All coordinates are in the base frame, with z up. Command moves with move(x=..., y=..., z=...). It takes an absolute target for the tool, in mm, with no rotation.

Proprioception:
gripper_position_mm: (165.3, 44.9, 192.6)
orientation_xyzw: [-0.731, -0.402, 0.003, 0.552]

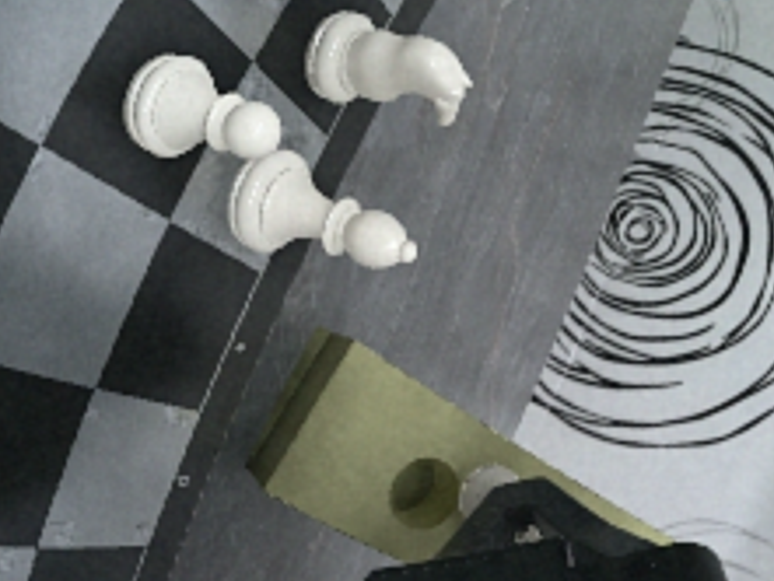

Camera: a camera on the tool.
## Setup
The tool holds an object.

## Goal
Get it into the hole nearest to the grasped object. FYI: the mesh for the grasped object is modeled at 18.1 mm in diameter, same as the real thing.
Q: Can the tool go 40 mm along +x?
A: move(x=205.3, y=44.9, z=192.6)
